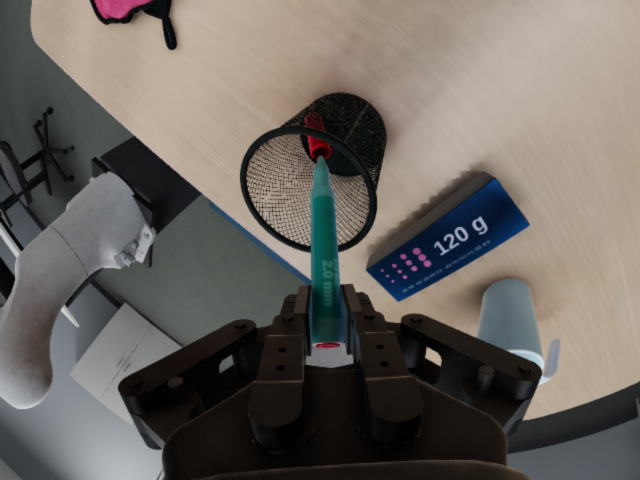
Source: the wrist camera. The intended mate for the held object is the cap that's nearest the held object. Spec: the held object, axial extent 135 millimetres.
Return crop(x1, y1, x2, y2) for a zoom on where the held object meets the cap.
crop(260, 100, 360, 200)
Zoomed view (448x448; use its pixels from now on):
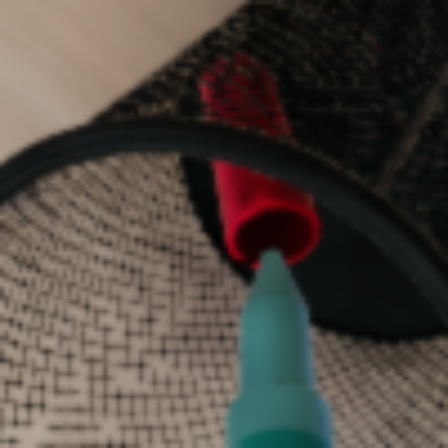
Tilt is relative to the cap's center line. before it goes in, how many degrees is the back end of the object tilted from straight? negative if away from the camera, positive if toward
+5.0°
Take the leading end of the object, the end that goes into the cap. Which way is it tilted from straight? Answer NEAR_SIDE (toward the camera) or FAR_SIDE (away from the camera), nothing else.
FAR_SIDE
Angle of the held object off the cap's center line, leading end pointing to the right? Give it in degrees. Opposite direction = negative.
7.6
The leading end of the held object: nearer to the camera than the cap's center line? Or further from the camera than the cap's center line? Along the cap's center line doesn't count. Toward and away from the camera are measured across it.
nearer
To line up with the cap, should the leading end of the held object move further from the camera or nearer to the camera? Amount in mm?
further, 4.3 mm
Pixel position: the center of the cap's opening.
(274, 236)
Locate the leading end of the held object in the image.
(271, 254)
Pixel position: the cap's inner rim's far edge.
(280, 262)
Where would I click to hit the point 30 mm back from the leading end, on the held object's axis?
(277, 390)
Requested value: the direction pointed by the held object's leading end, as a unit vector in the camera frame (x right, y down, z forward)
[-0.03, -0.86, 0.50]
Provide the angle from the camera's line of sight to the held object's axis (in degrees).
43.4°
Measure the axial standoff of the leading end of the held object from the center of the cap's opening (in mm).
7.8 mm
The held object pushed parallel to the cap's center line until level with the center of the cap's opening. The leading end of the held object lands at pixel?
(264, 221)
